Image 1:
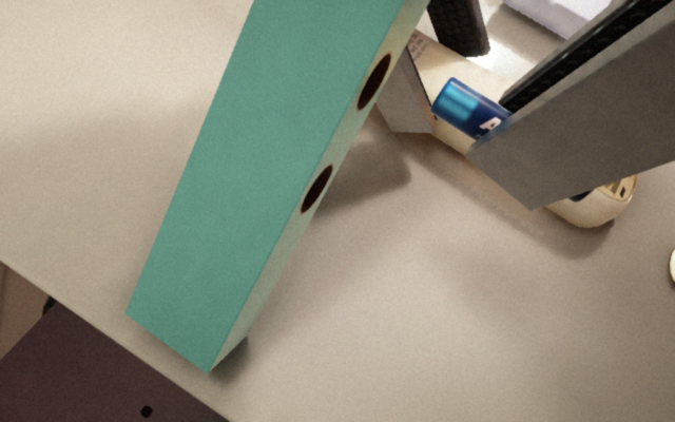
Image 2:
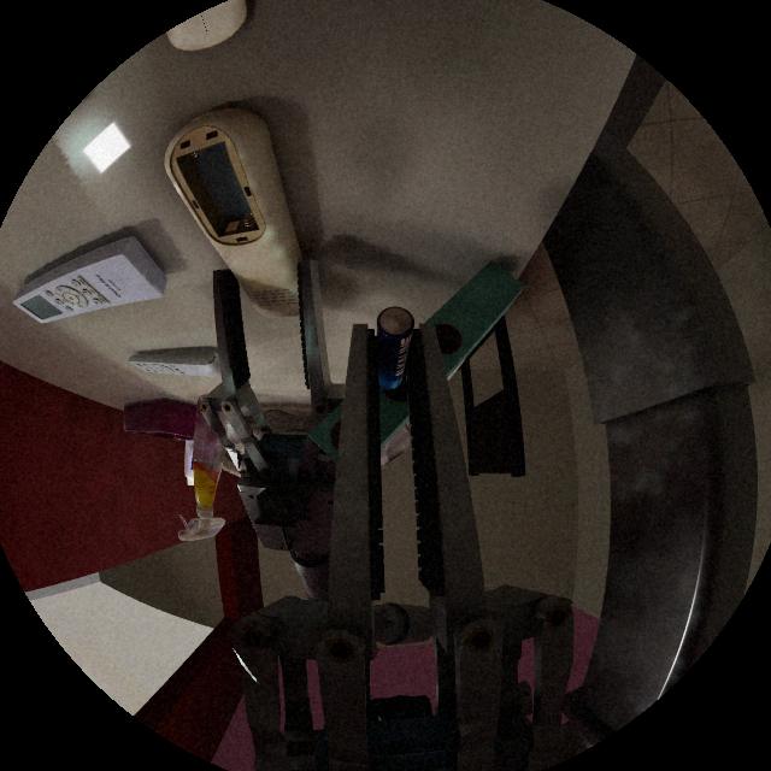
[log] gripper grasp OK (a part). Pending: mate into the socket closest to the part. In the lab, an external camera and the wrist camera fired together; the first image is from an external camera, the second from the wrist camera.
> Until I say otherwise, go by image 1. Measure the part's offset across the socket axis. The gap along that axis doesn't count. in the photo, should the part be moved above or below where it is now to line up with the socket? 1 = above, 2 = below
2
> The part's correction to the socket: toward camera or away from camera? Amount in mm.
Toward camera, 2 mm.
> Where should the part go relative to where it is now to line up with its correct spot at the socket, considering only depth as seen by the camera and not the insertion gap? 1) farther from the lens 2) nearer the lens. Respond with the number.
2
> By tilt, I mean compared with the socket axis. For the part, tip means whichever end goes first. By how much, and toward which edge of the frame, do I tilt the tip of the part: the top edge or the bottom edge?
1.8° toward the bottom edge
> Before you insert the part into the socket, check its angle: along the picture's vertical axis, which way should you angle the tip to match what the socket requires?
Down
